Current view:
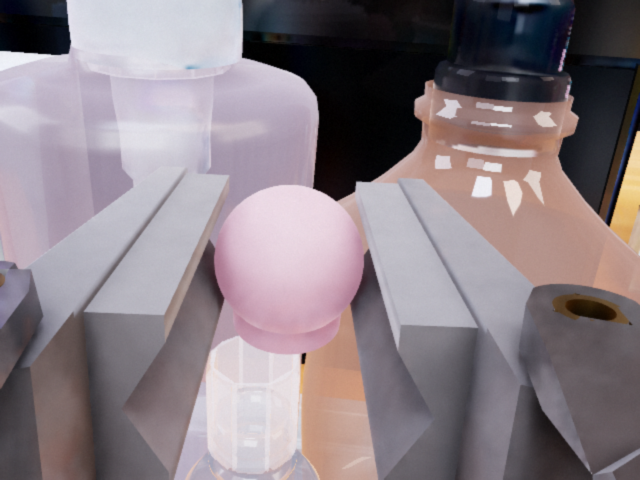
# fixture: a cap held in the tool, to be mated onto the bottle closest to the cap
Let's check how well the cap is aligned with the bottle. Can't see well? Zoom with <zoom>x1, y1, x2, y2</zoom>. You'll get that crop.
<zoom>90, 100, 470, 480</zoom>
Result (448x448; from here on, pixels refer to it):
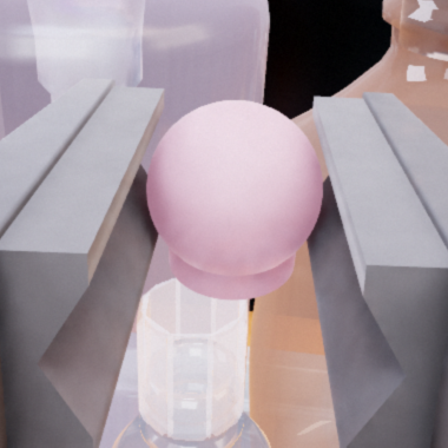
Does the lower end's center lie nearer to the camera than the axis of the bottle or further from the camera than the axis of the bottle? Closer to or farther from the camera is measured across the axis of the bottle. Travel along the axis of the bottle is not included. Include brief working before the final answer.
Lower end at (231, 259), bottle at (194, 304)
Gap along the axis ≈ 10.7 mm
Pushed straight on, it lands at (229, 315)
Its miss has a component of 10.9 px nearer to the camera
Scale that way ≈ 3.79 px/mm
Offset = 10.9 / 3.79 = 2.9 mm
Answer: nearer
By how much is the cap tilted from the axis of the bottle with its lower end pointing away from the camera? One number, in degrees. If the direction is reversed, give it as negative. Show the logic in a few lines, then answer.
If it were straight, the cap would be seen about 57° from end-on
It's seen about 52° from end-on
Its upper end leans 57 - 52 = 5° nearer to the camera, so its lower end points further from the camera
Answer: 5
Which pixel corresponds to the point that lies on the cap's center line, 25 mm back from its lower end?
(238, 114)
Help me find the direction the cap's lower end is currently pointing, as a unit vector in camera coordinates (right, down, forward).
[-0.06, 0.86, 0.51]
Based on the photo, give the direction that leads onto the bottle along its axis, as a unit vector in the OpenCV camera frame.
[-0.06, 0.90, 0.43]
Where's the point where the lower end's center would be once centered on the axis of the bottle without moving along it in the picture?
(194, 248)
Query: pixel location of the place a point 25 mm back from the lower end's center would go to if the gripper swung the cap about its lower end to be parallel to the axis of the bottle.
(237, 107)
